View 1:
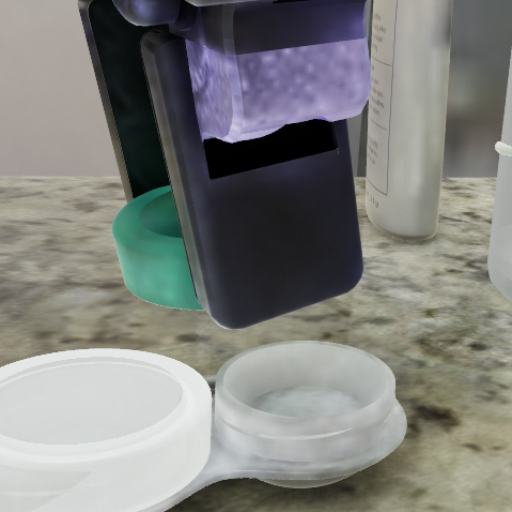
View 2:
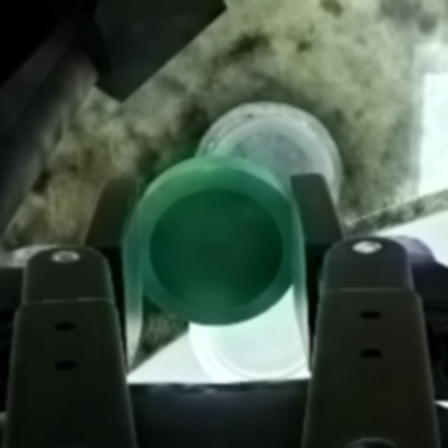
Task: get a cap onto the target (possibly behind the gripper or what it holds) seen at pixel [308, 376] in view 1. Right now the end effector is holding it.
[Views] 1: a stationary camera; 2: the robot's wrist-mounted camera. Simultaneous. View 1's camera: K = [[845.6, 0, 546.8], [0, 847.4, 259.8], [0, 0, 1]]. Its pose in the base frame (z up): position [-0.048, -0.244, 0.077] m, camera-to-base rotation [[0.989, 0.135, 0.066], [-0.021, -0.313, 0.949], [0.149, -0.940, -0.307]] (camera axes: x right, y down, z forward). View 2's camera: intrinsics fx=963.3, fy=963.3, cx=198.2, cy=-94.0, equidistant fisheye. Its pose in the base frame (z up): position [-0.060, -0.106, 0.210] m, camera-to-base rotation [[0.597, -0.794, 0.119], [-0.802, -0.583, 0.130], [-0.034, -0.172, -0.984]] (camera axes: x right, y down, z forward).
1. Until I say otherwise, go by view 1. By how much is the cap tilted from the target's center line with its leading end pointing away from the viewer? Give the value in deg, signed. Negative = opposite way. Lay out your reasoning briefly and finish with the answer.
Leading end at x=235, y=260
10 mm back along its center line: x=225, y=199
If it were straight, that would be at x=237, y=197
The difference has a component of 1.9 px toward the viewer
At about 1.9 px/mm, that's 1.9 / 1.9 = 1.0 mm
Its back end leans asin(1.0 / 10) = 6° that way, so its leading end points away from the viewer
=> 6
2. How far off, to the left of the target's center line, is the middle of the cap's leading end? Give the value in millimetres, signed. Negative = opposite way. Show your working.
Leading end at x=235, y=260, target at x=308, y=376
Gap along the axis ≈ 16.0 mm
Pushed straight on, it lands at x=231, y=356
Its miss has a component of 77.5 px to the left
Scale that way ≈ 6.74 px/mm
Offset = 77.5 / 6.74 = 11.5 mm
=> 11.5
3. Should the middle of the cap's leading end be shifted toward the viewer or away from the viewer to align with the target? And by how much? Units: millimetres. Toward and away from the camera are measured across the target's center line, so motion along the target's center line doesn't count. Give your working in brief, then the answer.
Leading end at x=235, y=260, target at x=308, y=376
Gap along the axis ≈ 16.0 mm
Pushed straight on, it lands at x=231, y=356
Its miss has a component of 18.5 px away from the viewer
Scale that way ≈ 2.9 px/mm
Offset = 18.5 / 2.9 = 6.4 mm
=> 6.4 mm toward
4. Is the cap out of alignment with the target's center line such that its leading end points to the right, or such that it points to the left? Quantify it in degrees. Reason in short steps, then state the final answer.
Leading end at x=235, y=260
10 mm back along its center line: x=225, y=199
If it were straight, that would be at x=237, y=197
The difference has a component of 12.4 px to the left
At about 7.26 px/mm, that's 12.4 / 7.26 = 1.7 mm
Its back end leans asin(1.7 / 10) = 10° that way, so its leading end points to the right
=> 10° right
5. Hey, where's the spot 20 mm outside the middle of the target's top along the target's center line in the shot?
x=316, y=254
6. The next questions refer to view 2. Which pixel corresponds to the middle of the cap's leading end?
x=215, y=233
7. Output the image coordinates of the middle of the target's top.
x=267, y=179
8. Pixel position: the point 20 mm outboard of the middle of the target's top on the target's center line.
x=271, y=191
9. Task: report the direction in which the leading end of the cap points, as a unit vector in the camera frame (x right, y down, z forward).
[0.01, -0.02, 1.00]
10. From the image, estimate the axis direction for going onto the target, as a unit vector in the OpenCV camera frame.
[0.03, 0.17, 0.98]
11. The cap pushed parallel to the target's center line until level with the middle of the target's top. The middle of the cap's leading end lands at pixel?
x=217, y=220
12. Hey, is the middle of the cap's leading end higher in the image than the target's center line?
no
